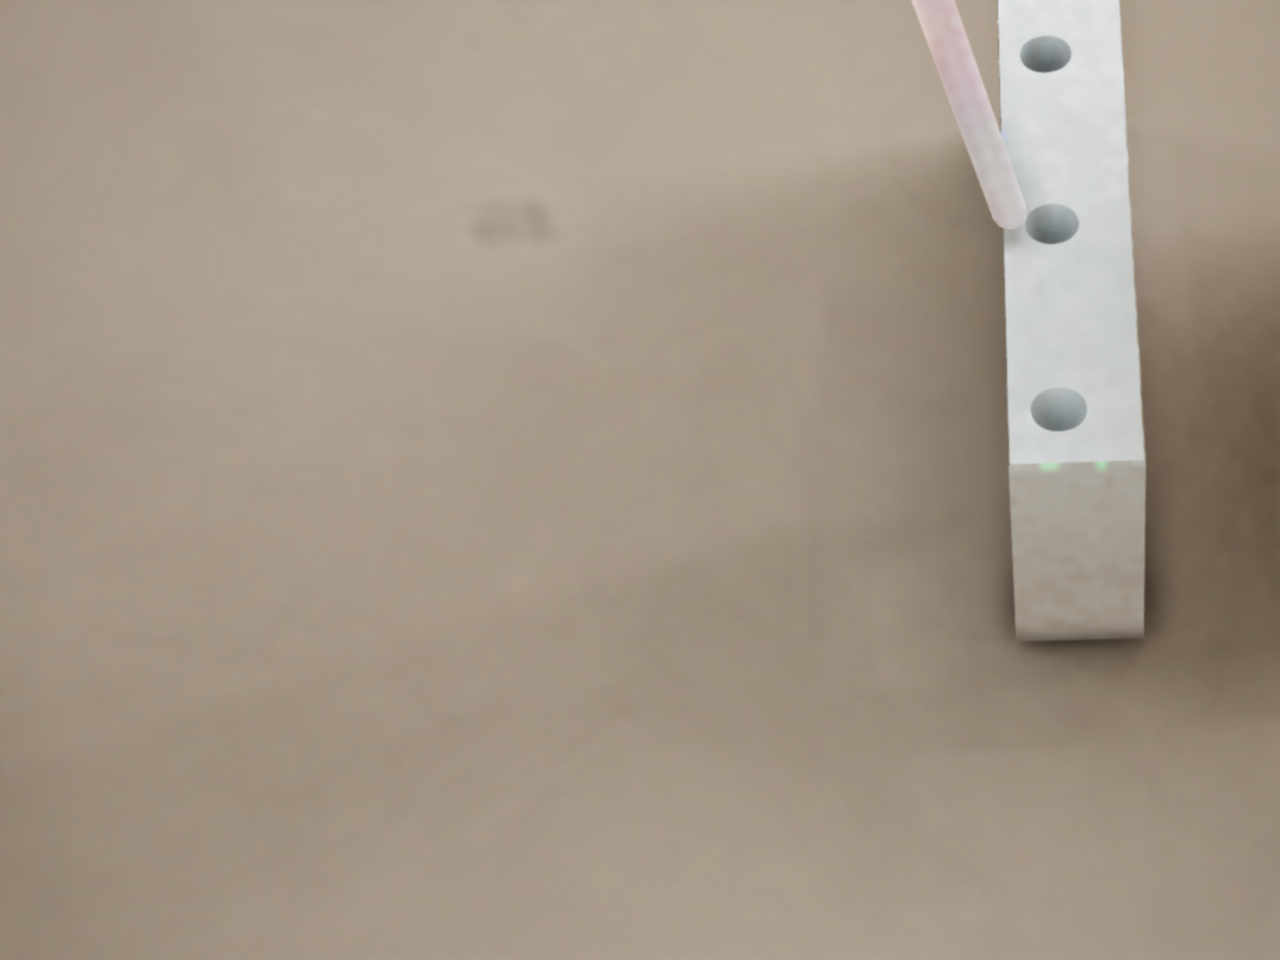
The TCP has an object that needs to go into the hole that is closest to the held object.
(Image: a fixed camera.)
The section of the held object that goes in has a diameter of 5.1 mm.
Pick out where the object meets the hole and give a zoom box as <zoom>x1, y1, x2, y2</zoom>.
<zoom>940, 110, 1130, 300</zoom>
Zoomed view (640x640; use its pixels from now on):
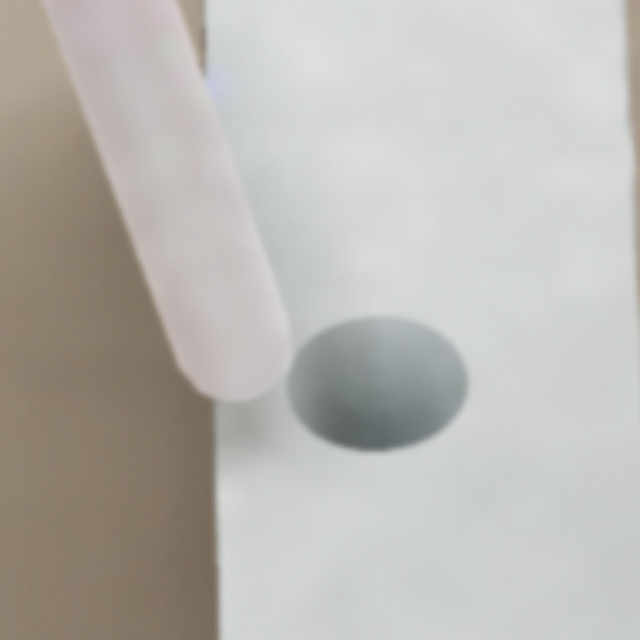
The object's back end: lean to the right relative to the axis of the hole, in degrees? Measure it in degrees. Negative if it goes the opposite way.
-13
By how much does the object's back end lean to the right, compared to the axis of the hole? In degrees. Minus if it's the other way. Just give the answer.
-13
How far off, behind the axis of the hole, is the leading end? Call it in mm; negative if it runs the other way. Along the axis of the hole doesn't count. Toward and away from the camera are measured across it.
-1.0
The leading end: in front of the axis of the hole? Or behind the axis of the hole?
In front
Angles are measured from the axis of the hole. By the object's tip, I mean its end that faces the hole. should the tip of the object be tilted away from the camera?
yes
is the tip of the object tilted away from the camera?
no
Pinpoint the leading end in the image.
[245, 378]
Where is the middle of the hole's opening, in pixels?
[377, 383]
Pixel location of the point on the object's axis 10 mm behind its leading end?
[183, 204]
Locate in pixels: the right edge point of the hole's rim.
[469, 379]
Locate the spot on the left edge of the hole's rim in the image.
[285, 387]
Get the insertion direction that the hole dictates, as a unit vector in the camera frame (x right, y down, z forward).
[0.12, 0.61, 0.79]
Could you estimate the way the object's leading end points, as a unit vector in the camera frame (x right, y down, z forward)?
[0.33, 0.66, 0.68]
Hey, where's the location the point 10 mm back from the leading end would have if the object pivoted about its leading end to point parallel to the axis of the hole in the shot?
[239, 214]
